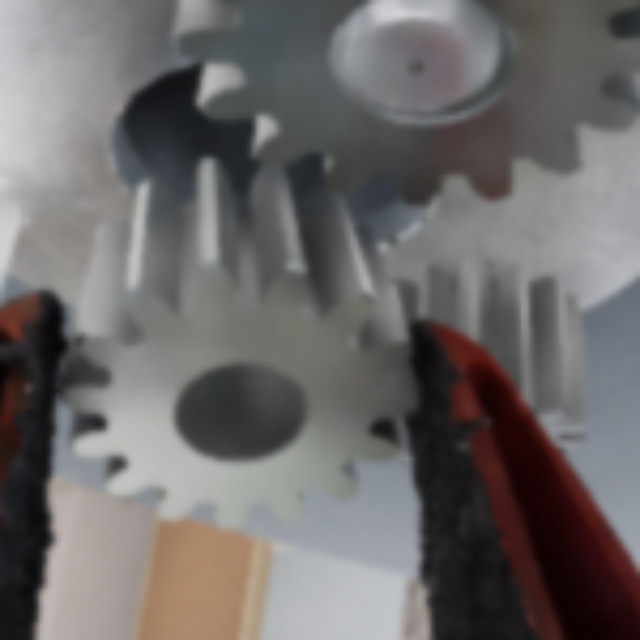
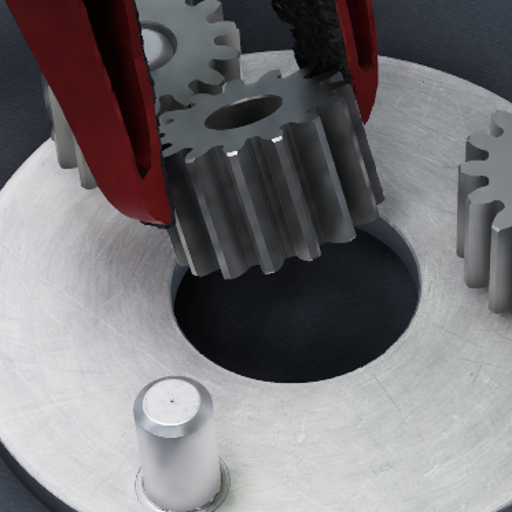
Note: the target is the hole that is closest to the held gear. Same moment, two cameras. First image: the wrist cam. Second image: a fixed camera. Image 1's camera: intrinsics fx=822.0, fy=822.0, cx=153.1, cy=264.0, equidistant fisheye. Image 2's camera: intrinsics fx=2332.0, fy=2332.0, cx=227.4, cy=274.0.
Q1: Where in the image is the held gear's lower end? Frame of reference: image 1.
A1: (233, 293)
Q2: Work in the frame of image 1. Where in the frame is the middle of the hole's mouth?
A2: (275, 175)
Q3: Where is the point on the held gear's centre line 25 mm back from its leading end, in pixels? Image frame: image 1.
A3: (241, 415)
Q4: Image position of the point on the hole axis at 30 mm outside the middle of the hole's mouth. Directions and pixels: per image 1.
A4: (252, 355)
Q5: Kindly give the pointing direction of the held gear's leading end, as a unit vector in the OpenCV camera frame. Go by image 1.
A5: [0.04, -0.54, 0.84]
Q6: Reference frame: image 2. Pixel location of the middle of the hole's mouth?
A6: (294, 283)
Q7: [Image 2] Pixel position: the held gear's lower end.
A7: (280, 228)
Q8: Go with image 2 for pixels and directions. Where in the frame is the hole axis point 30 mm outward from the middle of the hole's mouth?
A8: (288, 182)
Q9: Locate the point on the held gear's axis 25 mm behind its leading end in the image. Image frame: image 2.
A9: (243, 112)
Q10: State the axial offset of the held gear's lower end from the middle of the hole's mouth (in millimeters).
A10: 20.5 mm
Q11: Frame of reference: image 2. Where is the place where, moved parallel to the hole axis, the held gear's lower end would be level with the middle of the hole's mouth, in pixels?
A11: (284, 296)
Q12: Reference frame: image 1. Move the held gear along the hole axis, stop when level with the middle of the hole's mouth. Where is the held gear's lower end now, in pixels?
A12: (250, 175)
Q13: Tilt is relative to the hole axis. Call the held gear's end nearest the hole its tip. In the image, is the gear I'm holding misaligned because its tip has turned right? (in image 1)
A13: No
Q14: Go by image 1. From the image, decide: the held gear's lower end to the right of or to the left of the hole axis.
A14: Left
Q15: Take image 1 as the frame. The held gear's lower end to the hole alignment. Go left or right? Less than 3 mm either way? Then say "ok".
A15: Right
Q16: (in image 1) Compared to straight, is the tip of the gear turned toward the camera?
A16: No
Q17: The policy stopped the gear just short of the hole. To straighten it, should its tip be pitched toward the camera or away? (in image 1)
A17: Its tip should be pitched toward the camera.
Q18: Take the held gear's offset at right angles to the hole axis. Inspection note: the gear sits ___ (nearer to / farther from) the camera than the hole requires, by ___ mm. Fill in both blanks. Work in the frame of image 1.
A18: Farther from, 0.8 mm
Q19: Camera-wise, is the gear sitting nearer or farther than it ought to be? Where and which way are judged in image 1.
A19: farther
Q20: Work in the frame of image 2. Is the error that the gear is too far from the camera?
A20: No
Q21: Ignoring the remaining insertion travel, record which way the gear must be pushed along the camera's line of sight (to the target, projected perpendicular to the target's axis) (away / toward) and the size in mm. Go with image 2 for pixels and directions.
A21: Away, 3.2 mm
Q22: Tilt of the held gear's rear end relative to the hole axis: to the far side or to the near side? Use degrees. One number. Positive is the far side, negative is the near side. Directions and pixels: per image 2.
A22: +26
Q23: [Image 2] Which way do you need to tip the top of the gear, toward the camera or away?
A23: toward
